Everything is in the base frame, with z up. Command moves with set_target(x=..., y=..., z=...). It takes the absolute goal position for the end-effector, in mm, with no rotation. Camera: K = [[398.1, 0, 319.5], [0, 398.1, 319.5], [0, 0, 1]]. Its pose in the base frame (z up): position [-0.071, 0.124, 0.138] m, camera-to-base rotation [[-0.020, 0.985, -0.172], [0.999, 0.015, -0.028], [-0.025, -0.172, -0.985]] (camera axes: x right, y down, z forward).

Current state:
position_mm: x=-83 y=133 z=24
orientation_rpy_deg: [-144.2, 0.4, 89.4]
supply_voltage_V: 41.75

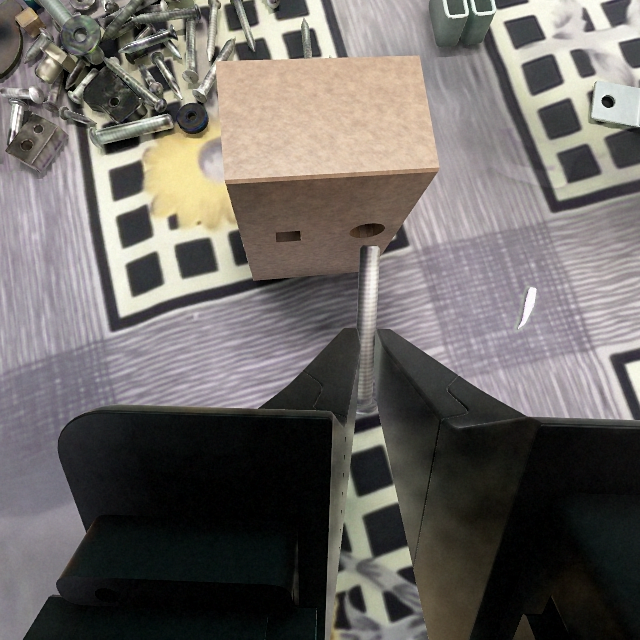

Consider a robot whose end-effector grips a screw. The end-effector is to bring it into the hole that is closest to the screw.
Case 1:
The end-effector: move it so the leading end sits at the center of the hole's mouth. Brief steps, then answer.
Now at x=-83 y=133 z=24
Move by x=-4 y=-1 z=0
x: -83 - 4 = -87
y: 133 - 1 = 132
z: 24 + 0 = 24
Final answer: set_target(x=-87, y=132, z=24)

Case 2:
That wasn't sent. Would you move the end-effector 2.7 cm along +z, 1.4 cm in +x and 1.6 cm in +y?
set_target(x=-69, y=149, z=51)
